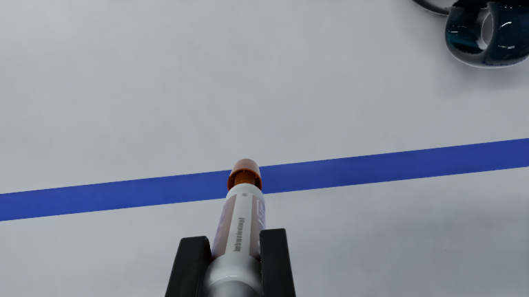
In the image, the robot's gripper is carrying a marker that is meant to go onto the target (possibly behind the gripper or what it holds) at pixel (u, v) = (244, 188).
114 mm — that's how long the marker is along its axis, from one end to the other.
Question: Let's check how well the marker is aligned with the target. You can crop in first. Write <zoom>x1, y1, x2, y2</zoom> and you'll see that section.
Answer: <zoom>210, 140, 310, 240</zoom>
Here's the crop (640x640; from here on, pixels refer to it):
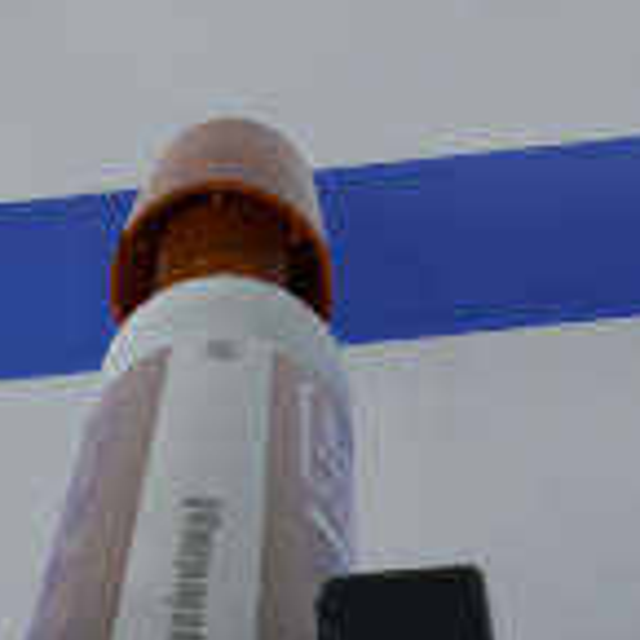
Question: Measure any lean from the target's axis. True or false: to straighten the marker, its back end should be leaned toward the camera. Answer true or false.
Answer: false
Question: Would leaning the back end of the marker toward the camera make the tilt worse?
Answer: Yes
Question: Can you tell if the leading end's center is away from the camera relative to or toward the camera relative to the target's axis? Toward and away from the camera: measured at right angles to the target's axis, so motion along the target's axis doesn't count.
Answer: toward
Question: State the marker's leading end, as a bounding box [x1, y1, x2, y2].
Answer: [99, 274, 350, 518]
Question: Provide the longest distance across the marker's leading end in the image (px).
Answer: 251
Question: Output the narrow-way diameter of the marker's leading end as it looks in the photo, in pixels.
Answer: 243
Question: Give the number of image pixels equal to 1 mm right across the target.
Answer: 12.7
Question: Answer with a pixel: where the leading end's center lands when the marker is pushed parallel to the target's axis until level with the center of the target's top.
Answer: (239, 270)
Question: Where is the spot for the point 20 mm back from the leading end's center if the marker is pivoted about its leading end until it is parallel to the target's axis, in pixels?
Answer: (210, 523)
